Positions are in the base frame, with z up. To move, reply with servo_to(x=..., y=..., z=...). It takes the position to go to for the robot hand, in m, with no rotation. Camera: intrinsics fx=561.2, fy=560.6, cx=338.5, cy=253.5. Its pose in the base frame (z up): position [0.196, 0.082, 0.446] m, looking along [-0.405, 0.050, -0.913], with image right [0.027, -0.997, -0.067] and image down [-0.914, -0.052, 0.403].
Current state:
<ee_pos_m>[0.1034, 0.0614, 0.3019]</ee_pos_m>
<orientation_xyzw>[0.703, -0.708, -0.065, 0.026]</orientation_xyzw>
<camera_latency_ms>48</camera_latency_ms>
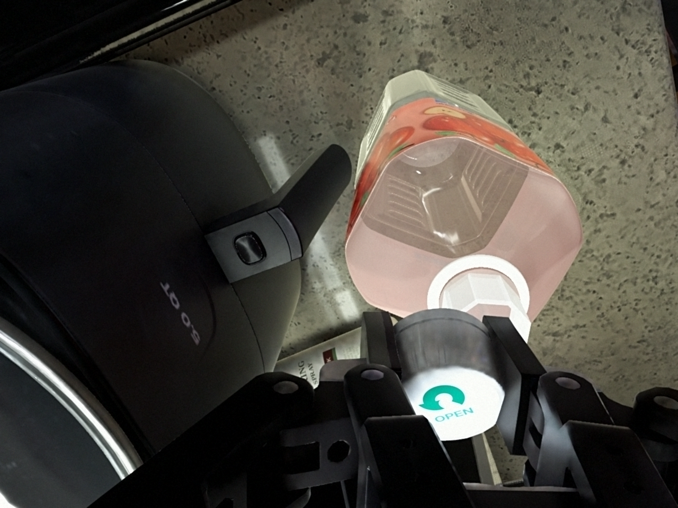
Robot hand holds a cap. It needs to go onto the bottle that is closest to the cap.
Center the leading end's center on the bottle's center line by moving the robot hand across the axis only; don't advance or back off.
servo_to(x=0.1049, y=0.0459, z=0.3019)
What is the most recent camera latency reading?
48 ms
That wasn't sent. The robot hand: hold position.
servo_to(x=0.1034, y=0.0614, z=0.3019)
